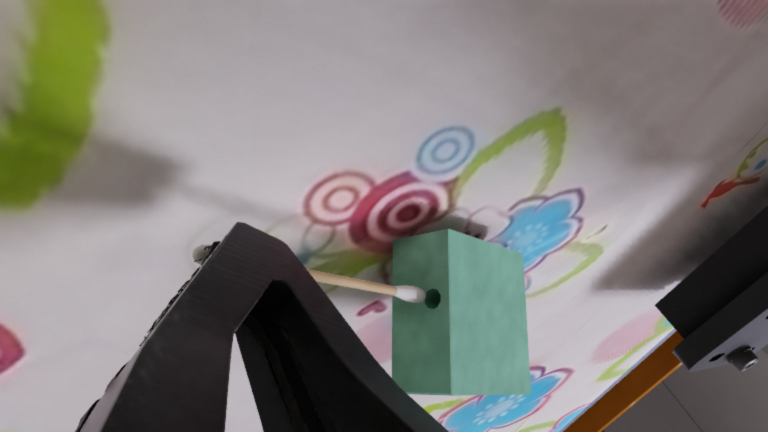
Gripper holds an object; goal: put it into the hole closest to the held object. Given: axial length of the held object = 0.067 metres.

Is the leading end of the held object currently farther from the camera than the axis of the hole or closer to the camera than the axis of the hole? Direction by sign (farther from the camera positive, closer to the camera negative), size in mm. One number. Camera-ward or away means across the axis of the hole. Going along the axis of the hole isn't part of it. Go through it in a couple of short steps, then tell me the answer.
Leading end at (423, 296), hole at (432, 298)
Gap along the axis ≈ 0.2 mm
Pushed straight in, it lands at (424, 296)
Its miss has a component of 8.5 px farther from the camera
Scale that way ≈ 3.03 px/mm
Offset = 8.5 / 3.03 = 2.8 mm
So: 2.8

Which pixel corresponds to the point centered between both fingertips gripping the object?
(246, 259)

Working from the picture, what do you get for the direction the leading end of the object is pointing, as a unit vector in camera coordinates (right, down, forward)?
[0.66, 0.22, 0.72]

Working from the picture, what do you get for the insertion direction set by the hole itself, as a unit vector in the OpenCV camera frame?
[0.67, 0.21, 0.71]

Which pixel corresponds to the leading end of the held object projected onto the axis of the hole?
(432, 298)
